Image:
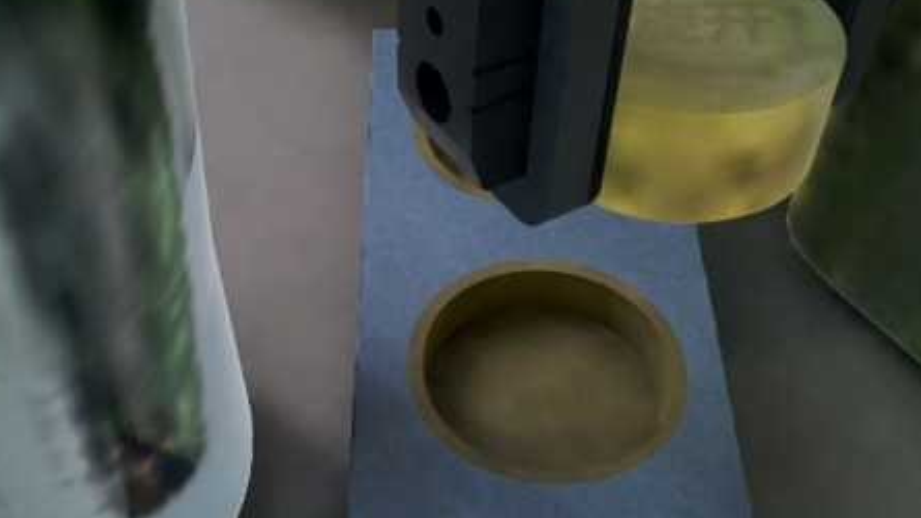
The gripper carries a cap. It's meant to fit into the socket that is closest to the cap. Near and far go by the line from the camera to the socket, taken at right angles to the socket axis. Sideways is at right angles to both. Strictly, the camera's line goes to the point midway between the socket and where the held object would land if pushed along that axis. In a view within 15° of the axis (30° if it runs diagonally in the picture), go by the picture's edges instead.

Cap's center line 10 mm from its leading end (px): [685, 62]
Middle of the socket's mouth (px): [545, 364]
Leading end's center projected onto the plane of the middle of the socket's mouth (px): [611, 328]
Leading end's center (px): [668, 137]
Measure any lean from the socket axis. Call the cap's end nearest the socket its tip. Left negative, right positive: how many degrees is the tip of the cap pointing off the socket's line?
3°
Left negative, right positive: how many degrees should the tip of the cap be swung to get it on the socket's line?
-3°
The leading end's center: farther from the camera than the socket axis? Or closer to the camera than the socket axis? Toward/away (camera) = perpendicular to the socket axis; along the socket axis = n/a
Farther
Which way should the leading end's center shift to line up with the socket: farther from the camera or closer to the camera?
Closer
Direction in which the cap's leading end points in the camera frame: [0.07, 0.67, 0.74]
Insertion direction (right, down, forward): [0.04, 0.61, 0.79]
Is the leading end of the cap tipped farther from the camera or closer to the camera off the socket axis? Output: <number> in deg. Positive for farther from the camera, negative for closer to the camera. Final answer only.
-3
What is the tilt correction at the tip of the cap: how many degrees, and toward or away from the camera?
3° away from the camera
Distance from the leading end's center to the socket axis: 11.3 mm
